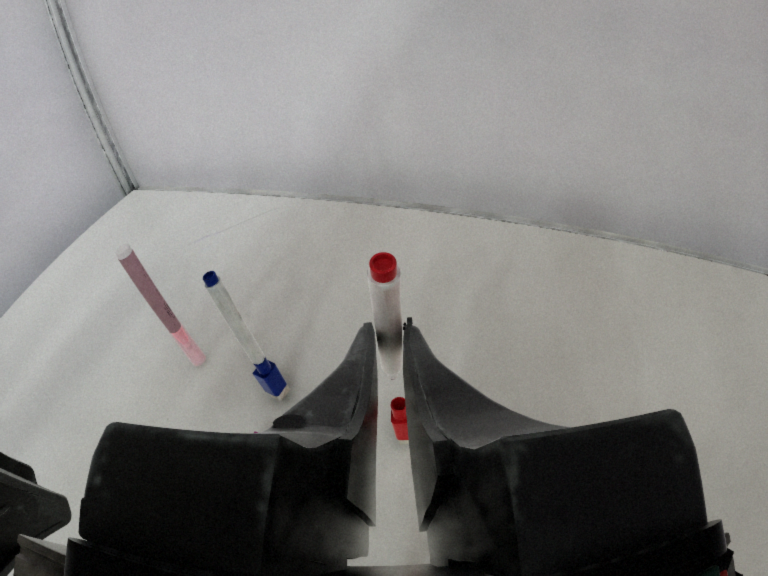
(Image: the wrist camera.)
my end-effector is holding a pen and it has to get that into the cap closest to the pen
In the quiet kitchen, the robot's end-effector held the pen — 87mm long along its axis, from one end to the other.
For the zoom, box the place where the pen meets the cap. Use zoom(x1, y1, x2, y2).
zoom(330, 340, 440, 450)
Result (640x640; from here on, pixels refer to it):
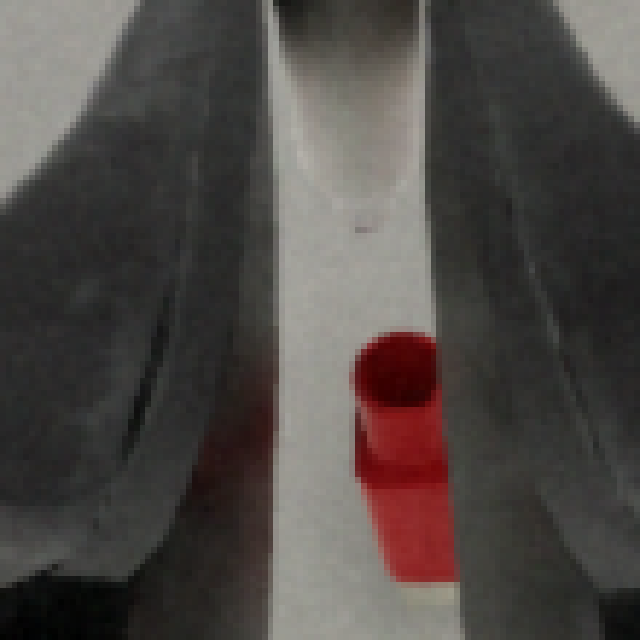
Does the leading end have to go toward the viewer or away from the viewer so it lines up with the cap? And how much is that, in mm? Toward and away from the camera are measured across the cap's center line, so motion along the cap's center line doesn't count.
2.6 mm away
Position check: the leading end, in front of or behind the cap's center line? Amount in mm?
2.6 mm in front
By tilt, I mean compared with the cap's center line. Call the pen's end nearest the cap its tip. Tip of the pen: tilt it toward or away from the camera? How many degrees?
Toward, 13°
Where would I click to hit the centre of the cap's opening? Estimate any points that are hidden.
[400, 372]
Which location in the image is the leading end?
[366, 218]
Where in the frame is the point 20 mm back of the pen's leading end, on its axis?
[357, 119]
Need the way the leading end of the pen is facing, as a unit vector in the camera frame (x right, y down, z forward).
[0.05, 0.56, 0.83]
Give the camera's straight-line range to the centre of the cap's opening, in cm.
21.1 cm
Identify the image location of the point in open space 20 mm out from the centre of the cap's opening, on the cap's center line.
[372, 257]
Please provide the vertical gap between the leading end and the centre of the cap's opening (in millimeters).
30.0
